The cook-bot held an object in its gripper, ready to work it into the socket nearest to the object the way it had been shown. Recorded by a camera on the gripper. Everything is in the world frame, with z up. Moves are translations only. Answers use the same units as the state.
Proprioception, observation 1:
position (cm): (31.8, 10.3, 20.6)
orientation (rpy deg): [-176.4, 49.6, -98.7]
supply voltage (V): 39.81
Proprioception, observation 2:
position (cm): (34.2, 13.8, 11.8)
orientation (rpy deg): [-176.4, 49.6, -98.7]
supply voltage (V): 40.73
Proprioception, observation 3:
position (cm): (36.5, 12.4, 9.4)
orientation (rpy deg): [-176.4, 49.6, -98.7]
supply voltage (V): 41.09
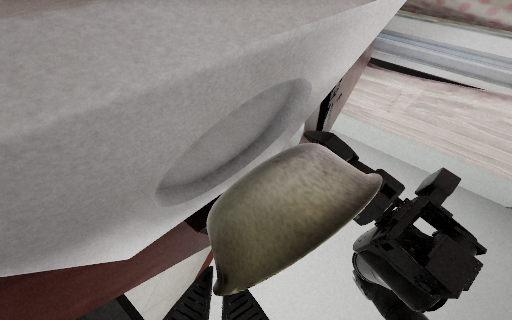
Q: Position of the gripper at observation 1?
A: (31.8, 10.3, 20.6)
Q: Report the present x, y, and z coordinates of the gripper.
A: (36.5, 12.4, 9.4)
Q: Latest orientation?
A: [-176.4, 49.6, -98.7]
